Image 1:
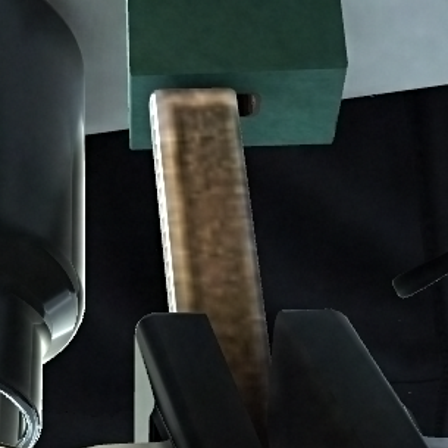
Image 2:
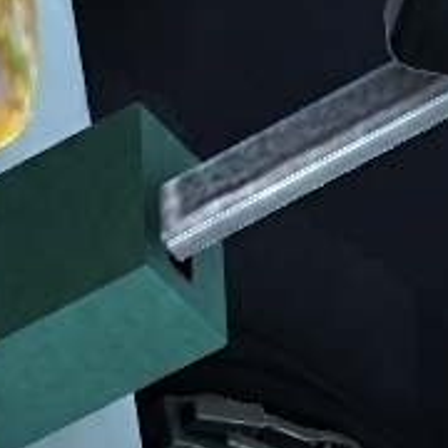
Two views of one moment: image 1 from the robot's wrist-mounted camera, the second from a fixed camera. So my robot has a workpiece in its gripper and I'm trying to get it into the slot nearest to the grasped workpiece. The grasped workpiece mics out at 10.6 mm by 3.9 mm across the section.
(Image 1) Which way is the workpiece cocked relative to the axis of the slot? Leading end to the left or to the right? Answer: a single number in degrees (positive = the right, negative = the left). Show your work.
Leading end at (191, 94)
30 mm back along its center line: (215, 307)
If it were straight, that would be at (202, 304)
The difference has a component of 13.0 px to the right
At about 8.85 px/mm, that's 13.0 / 8.85 = 1.5 mm
Its back end leans asin(1.5 / 30) = 3° that way, so its leading end points to the left
So: -3
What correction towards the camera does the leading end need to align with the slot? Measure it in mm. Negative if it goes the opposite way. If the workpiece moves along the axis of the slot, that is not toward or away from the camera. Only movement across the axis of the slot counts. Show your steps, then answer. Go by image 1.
Image 1: leading end at (191, 94), slot at (208, 106)
Image 2: leading end at (166, 225), slot at (178, 236)
Let g be the gap along the axis, d the offset away from image 1's camera, and s the offset to the right in image 1
s ≈ -2.0 mm
In image 1 it looks -1.6 mm out along the axis: 0.8 g + 0.59 d = -1.6
In image 2 it looks -1.8 mm across the axis (down is positive): 0.72 d - 0.7 s = -1.8
Solving: g = 1.3 mm, d = -4.4 mm
So: -4.4
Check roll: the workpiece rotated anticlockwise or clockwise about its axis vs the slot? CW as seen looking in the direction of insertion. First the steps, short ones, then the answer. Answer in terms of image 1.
Across its leading end, its midline runs from (148, 95) to (234, 93)
Matched to the slot, that would run from (148, 97) to (234, 91)
So it's rolled about 4° clockwise
So: Clockwise
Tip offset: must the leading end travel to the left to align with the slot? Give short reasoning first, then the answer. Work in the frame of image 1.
Leading end at (191, 94), slot at (208, 106)
Gap along the axis ≈ 1.2 mm
Pushed straight in, it lands at (191, 86)
Its miss has a component of 16.0 px to the left
Scale that way ≈ 8.09 px/mm
Offset = 16.0 / 8.09 = 2.0 mm
So: No
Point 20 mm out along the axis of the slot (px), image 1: (216, 240)
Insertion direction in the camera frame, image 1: [0.06, -0.86, 0.50]
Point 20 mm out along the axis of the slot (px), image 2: (324, 161)
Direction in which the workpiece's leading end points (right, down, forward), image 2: [-0.84, 0.44, 0.33]
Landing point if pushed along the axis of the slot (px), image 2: (157, 229)
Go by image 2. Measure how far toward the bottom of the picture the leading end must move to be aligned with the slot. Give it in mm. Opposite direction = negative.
1.8
